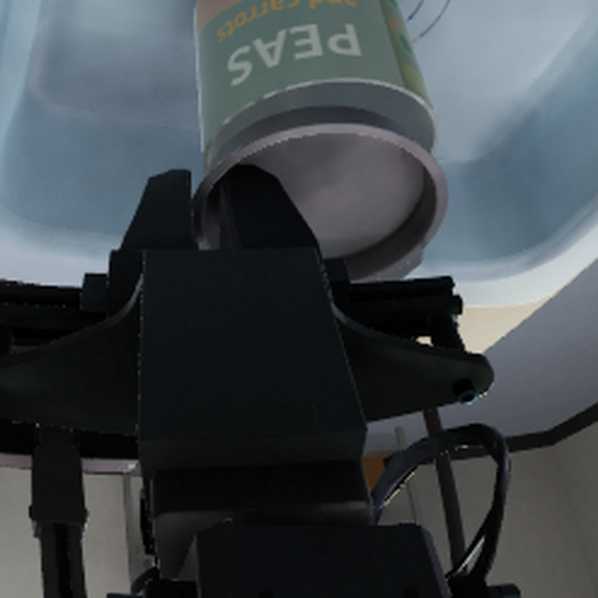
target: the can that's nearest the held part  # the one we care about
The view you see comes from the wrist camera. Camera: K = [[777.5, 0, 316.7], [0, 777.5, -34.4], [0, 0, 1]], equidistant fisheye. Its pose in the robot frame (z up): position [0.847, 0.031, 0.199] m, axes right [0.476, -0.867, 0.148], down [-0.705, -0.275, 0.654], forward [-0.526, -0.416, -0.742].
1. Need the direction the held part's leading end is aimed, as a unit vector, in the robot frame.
[-0.15, -0.11, -0.98]
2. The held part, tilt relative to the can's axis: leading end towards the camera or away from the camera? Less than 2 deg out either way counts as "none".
away
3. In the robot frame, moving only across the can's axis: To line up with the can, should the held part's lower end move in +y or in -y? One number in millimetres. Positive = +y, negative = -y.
0
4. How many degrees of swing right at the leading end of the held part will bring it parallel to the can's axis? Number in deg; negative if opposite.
0
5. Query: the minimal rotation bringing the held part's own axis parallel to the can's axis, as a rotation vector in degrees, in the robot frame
[6, -9, 0]
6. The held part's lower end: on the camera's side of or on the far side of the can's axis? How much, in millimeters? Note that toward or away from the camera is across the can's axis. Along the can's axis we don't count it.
5 mm to the far side
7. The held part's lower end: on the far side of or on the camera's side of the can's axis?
far side
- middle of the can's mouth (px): (322, 156)
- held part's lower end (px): (315, 190)
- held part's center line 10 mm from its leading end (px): (320, 218)
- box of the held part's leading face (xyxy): [203, 105, 425, 258]
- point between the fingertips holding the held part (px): (205, 209)
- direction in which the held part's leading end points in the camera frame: [-0.13, -0.51, 0.85]
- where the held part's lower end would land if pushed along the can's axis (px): (312, 169)
